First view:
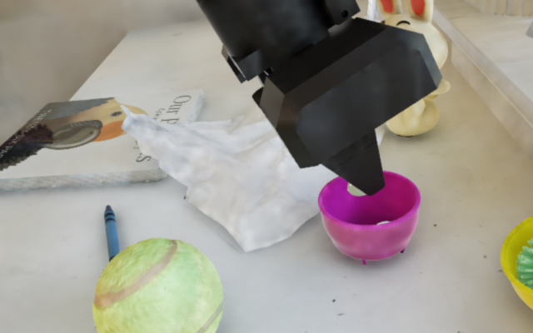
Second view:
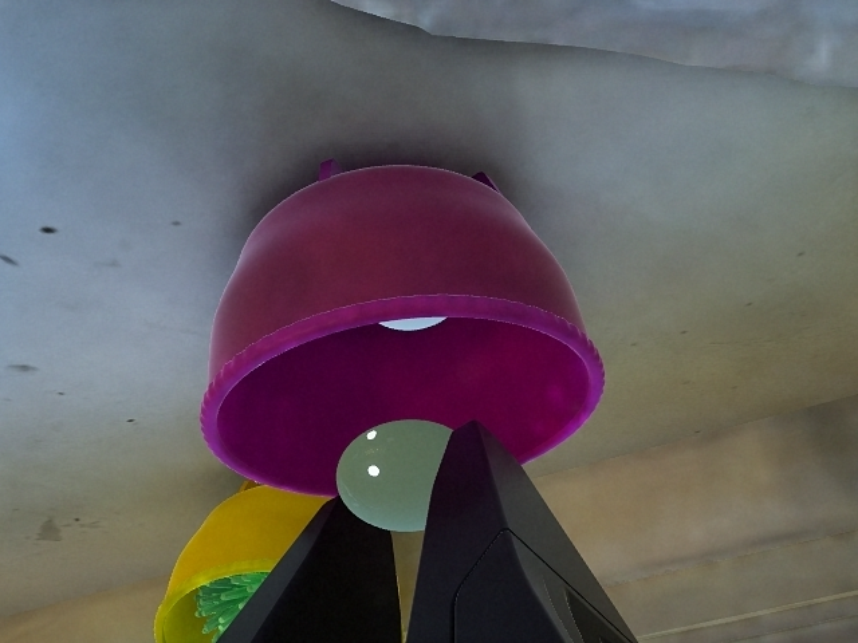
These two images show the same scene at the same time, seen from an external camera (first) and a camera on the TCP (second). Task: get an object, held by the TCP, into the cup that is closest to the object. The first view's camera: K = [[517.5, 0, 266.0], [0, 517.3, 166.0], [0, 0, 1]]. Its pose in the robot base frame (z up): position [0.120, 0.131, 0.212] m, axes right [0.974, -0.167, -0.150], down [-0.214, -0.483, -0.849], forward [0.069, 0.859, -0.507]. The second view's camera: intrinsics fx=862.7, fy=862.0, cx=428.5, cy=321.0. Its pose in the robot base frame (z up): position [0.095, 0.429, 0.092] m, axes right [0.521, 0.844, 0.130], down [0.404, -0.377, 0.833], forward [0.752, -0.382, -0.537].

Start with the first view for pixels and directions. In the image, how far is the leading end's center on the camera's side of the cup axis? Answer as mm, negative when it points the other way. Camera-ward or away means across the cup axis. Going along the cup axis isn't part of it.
0.5
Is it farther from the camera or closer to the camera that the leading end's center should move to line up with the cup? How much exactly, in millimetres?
farther, 0.5 mm
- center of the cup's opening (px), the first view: [368, 195]
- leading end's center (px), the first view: [366, 187]
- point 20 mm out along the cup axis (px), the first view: [366, 166]
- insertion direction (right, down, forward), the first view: [0.15, 0.85, 0.51]
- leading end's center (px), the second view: [408, 461]
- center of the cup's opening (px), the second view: [407, 421]
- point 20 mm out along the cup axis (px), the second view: [424, 555]
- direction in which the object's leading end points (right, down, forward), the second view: [-0.06, -0.62, 0.79]
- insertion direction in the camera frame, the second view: [-0.13, -0.83, 0.54]
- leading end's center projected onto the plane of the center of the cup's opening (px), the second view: [402, 420]
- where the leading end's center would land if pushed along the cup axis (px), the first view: [366, 196]
